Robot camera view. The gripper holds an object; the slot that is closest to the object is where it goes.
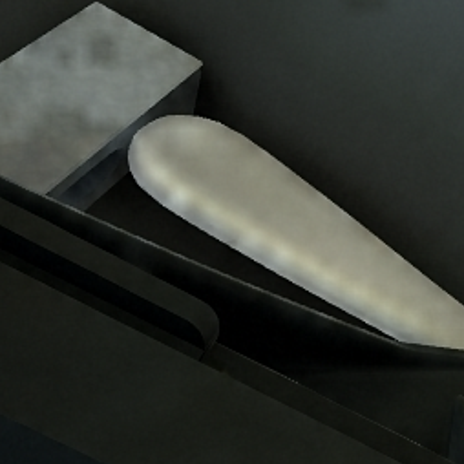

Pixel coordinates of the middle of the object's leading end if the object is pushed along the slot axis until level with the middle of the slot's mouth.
(140, 126)

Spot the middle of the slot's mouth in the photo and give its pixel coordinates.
(81, 188)

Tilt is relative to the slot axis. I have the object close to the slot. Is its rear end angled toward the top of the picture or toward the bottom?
Bottom

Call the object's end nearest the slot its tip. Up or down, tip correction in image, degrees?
Down 4°

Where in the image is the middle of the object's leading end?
(144, 128)

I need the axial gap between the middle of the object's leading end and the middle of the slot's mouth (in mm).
0.7

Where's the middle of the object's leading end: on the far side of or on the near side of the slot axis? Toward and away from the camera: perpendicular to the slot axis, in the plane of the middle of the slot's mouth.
far side

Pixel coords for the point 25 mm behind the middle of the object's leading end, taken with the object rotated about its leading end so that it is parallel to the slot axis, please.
(274, 202)

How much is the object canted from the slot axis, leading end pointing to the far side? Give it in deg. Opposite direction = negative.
3

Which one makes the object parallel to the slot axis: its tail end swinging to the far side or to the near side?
far side
